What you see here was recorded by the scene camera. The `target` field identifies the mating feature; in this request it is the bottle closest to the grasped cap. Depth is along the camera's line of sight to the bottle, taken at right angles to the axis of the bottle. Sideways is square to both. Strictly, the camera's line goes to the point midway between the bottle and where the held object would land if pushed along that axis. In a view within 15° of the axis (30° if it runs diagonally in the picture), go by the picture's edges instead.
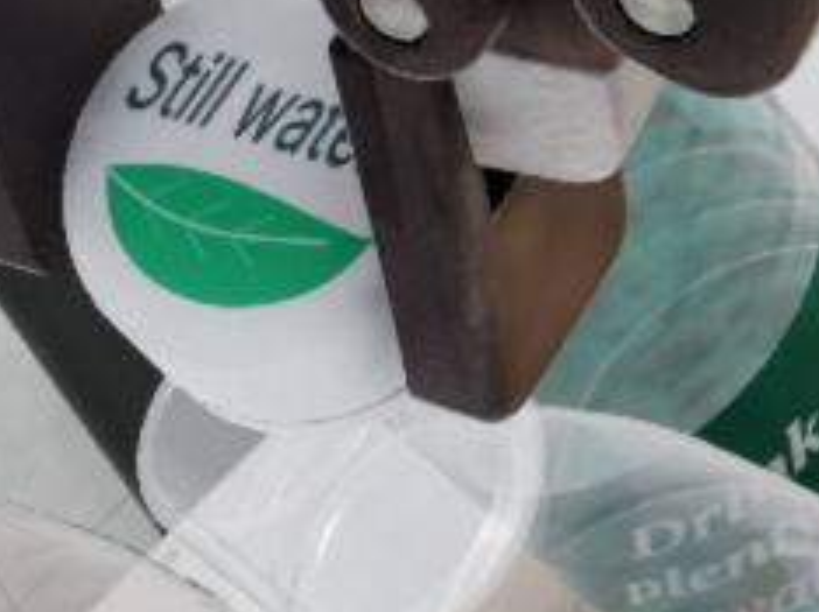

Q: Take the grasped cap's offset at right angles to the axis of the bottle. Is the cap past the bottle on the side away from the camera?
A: No
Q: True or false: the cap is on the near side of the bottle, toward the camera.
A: True
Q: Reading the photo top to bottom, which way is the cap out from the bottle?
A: Toward the top
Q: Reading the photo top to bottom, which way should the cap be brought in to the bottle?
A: Toward the bottom
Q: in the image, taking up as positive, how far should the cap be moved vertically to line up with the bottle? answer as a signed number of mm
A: -13 mm
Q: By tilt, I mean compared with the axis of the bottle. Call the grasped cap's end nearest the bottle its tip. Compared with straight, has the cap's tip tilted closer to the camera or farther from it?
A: Farther from the camera.
